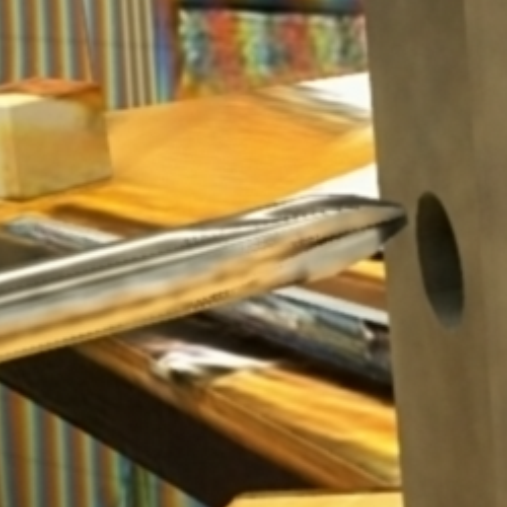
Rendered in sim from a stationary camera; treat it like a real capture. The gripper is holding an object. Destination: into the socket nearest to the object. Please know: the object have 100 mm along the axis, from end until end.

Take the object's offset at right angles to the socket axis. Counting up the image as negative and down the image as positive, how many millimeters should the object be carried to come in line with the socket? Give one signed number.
+4 mm
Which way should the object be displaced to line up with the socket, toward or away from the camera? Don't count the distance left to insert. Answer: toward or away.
away
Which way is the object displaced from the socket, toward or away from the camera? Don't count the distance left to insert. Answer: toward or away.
toward
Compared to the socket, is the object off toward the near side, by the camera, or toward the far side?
Toward the near side, 3 mm.
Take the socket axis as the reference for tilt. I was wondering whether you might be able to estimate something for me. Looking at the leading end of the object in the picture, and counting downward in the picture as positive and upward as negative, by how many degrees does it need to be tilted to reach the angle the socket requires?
+4°
